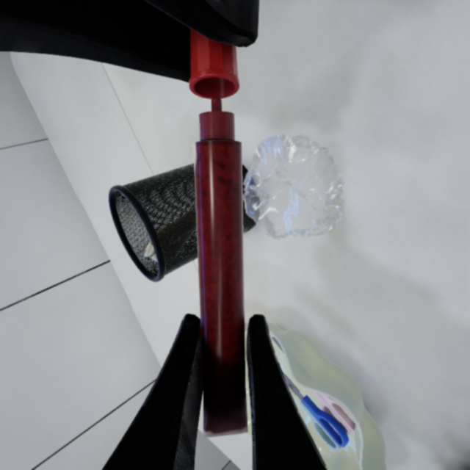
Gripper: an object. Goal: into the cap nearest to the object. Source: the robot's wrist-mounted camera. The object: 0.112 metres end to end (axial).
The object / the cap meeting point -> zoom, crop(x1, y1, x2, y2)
crop(120, 20, 300, 200)
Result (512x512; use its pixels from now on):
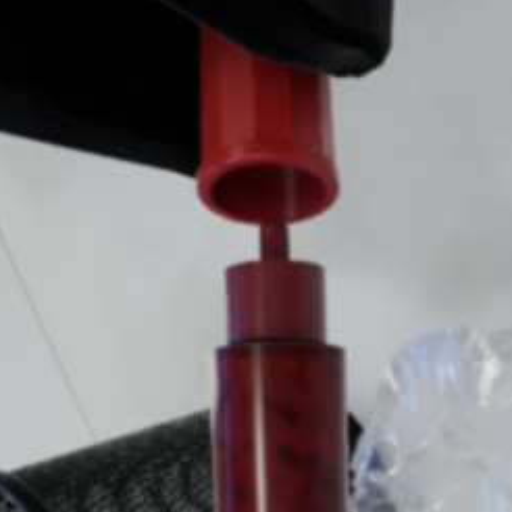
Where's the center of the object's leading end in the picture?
(273, 216)
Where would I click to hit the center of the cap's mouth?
(268, 194)
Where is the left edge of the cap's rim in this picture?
(210, 194)
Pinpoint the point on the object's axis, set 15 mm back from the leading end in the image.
(278, 368)
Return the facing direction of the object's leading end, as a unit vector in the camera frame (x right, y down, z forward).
[-0.02, -0.99, -0.17]
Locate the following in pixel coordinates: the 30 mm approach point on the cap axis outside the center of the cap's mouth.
(279, 488)
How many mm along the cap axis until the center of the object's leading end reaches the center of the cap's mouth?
2.3 mm
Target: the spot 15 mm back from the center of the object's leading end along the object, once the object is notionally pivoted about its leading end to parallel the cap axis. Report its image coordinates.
(279, 363)
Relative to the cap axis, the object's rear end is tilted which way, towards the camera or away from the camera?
Away
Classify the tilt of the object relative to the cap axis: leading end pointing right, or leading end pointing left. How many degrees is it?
0°
